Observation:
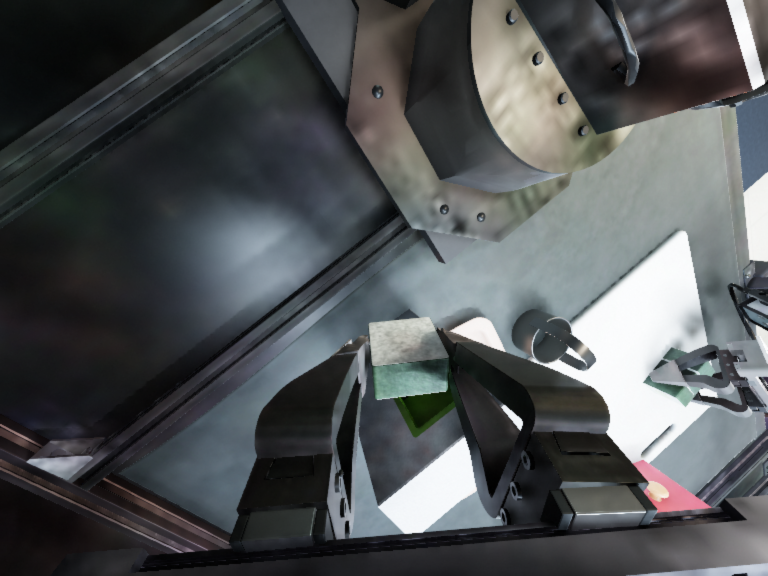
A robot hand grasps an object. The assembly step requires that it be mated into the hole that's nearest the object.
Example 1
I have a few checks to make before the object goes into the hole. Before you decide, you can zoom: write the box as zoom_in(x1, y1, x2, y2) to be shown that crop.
zoom_in(290, 316, 550, 576)
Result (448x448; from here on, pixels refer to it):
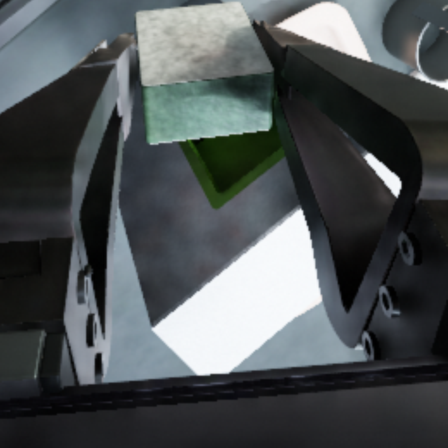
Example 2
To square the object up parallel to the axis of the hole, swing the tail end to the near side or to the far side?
far side
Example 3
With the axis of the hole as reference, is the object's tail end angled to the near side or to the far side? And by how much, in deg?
9° to the near side
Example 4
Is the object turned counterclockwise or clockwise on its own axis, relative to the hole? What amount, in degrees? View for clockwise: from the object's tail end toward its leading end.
14° clockwise
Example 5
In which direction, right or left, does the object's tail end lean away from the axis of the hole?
right
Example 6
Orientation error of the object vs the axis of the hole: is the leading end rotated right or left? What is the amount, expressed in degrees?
25° left
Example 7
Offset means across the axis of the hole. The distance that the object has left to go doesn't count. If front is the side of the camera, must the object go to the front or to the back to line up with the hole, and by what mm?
To the back, 10 mm.
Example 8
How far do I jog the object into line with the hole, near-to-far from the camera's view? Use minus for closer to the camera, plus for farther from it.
+10 mm
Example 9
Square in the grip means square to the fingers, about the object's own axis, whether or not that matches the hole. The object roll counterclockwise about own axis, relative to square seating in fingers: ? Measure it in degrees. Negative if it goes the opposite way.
3
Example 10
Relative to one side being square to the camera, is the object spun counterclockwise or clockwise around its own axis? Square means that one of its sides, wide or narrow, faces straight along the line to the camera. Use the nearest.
counterclockwise
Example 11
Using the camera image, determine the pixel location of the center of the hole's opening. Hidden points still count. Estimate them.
(238, 125)
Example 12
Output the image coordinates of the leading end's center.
(198, 93)
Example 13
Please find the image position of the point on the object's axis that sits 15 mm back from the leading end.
(197, 54)
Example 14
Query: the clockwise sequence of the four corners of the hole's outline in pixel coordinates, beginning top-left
(179, 125), (254, 69), (309, 124), (219, 196)
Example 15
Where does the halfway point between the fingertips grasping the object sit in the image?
(194, 33)
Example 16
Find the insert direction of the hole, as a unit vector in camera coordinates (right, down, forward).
[0.50, 0.79, 0.35]
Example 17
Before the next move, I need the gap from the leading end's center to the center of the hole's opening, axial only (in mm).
30
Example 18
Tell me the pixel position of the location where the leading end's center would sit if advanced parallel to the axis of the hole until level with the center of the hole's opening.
(239, 152)
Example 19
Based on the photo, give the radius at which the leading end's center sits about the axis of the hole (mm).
12
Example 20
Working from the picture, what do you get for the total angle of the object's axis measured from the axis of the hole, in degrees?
27
